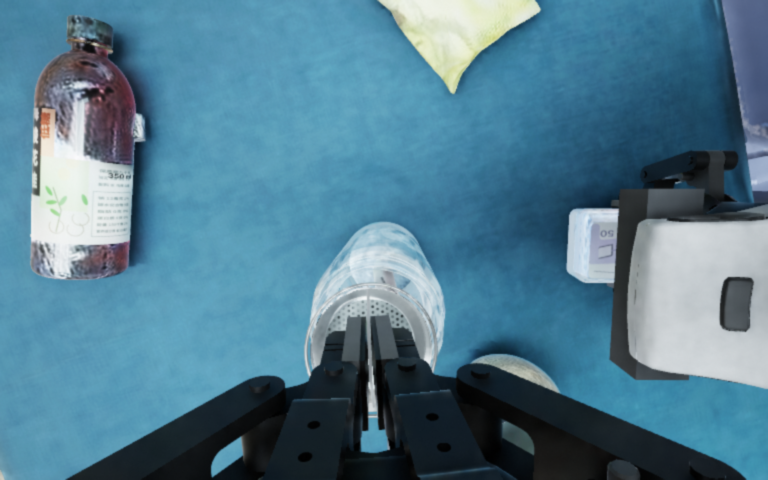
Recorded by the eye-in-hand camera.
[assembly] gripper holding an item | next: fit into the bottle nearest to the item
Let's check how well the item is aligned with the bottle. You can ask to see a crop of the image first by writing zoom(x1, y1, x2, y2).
zoom(300, 240, 510, 450)
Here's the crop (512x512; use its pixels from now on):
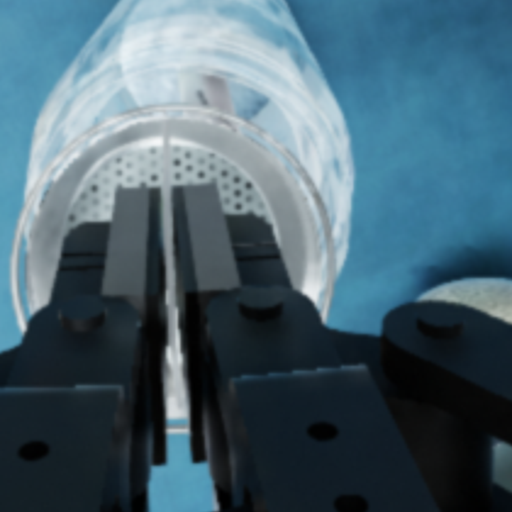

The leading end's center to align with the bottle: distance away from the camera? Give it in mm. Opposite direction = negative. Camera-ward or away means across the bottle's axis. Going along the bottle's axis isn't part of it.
-2

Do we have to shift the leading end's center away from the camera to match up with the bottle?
No

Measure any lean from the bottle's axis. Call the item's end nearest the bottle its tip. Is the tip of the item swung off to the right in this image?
No.

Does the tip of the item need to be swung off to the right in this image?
Yes.

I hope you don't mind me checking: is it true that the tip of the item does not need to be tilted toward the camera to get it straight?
No

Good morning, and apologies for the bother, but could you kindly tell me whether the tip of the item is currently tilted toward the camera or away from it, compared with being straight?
Away

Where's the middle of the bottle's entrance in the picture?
x=187, y=218

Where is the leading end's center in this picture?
x=169, y=252

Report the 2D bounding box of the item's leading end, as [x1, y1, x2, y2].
[38, 121, 298, 385]

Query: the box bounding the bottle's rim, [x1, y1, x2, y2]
[38, 72, 335, 358]

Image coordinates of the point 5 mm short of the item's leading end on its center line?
x=171, y=257

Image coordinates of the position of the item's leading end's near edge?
x=181, y=121

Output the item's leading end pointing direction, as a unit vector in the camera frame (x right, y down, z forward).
[-0.10, 0.07, 0.99]

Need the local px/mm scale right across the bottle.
5.6

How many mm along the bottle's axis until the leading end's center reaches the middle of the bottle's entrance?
13 mm

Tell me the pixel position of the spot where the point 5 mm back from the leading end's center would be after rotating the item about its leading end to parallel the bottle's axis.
x=168, y=263

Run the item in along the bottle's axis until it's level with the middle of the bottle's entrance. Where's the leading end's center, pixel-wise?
x=172, y=227
